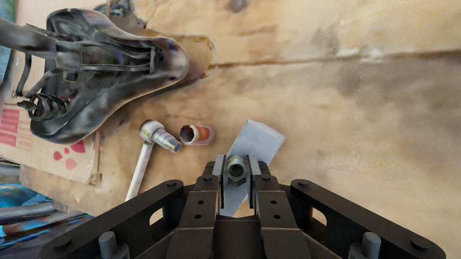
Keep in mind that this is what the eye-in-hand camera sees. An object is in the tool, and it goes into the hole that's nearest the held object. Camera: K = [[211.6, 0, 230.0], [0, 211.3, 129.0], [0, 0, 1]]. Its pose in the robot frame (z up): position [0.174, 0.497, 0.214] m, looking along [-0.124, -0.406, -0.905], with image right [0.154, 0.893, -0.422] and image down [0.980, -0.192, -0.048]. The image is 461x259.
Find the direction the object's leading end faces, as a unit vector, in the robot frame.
[-0.28, -0.35, -0.89]
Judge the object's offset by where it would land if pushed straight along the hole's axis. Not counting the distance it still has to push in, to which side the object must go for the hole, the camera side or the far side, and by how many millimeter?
To the far side, 10.8 mm.
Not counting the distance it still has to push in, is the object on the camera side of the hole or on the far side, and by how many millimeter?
On the camera side, 10.8 mm.
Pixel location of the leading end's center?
[236, 165]
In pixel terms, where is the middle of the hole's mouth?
[237, 176]
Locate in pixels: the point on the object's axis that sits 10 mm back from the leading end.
[236, 170]
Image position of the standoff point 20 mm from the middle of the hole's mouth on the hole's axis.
[237, 189]
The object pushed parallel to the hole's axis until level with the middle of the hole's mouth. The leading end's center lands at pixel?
[236, 163]
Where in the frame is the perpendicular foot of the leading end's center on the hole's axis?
[237, 178]
